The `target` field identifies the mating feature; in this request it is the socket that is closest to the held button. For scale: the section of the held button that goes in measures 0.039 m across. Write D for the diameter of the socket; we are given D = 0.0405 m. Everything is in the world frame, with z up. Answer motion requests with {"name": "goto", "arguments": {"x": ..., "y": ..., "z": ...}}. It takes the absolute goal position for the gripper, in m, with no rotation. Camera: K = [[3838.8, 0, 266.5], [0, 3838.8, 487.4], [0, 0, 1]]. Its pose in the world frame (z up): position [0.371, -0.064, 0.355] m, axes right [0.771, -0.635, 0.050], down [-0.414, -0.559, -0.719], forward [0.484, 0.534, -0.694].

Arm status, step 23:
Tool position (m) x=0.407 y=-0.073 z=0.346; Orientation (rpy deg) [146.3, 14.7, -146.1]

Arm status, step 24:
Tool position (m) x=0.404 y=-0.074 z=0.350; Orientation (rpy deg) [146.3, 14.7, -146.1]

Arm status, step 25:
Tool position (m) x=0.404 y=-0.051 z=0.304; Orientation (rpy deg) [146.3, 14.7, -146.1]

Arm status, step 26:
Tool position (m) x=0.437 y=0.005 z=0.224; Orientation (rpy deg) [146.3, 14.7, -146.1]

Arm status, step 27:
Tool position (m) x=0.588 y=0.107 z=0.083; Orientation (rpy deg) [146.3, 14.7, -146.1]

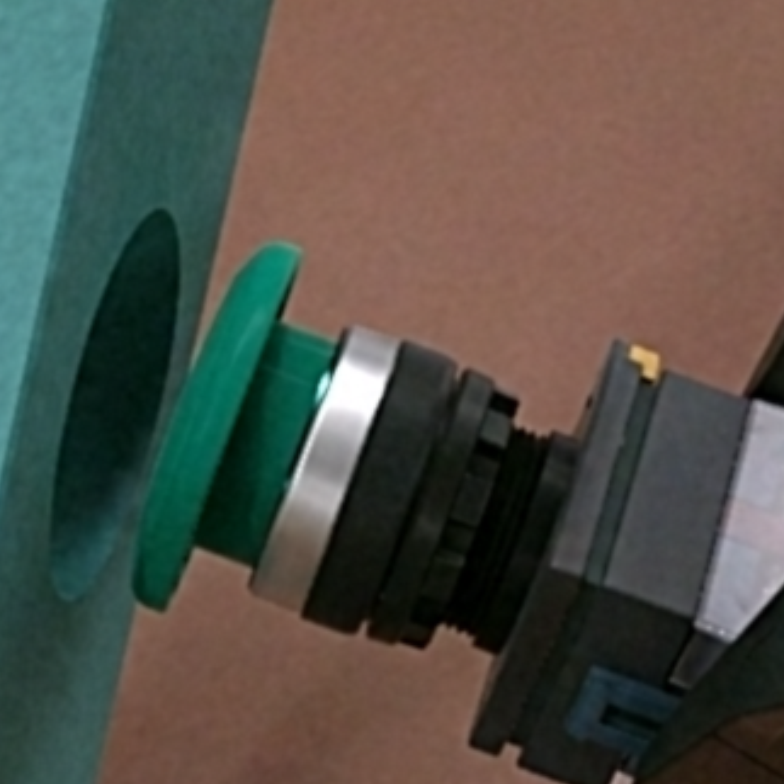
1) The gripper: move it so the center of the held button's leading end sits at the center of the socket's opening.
{"name": "goto", "arguments": {"x": 0.585, "y": 0.113, "z": 0.081}}

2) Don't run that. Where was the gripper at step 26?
x=0.437 y=0.005 z=0.224

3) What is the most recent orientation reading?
[146.3, 14.7, -146.1]
